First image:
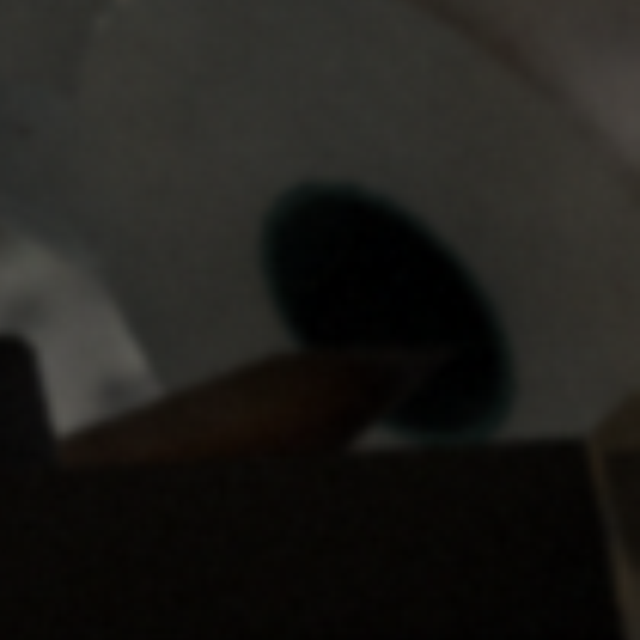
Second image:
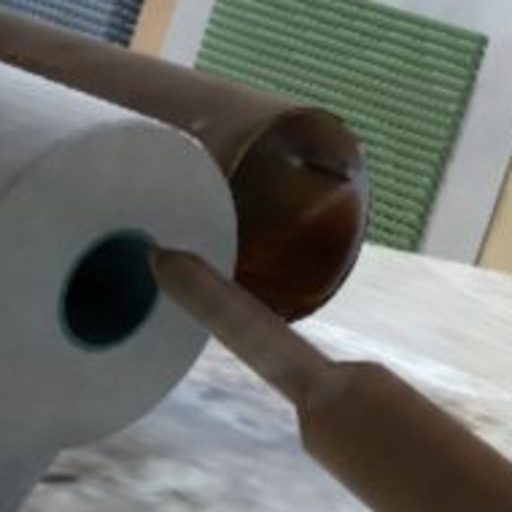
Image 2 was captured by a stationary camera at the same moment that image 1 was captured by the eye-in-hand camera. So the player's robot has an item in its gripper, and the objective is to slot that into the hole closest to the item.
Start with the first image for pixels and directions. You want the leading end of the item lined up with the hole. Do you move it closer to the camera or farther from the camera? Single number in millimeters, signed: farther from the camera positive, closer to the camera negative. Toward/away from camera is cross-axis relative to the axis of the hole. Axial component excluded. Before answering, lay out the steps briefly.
The first image: leading end at (460, 348), hole at (384, 315)
The second image: leading end at (142, 243), hole at (114, 290)
Let g be the gap along the axis, d the offset away from the first image's camera, and s the offset downward in the first image
s ≈ 2.8 mm
In the first image it looks -1.3 mm out along the axis: 0.85 g + 0.53 d = -1.3
In the second image it looks -5.2 mm across the axis (down is positive): 0.72 d - 0.69 s = -5.2
Solving: g = 1.3 mm, d = -4.5 mm
So: 4.5

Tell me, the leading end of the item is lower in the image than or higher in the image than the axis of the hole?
Lower

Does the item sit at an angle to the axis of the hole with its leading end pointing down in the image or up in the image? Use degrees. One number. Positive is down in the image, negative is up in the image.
14
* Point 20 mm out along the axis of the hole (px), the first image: (7, 586)
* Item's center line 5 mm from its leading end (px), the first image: (345, 393)
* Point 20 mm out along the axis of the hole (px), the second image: (274, 363)
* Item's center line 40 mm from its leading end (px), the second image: (412, 463)
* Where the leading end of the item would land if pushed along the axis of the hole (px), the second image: (132, 239)
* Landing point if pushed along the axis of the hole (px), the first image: (485, 330)
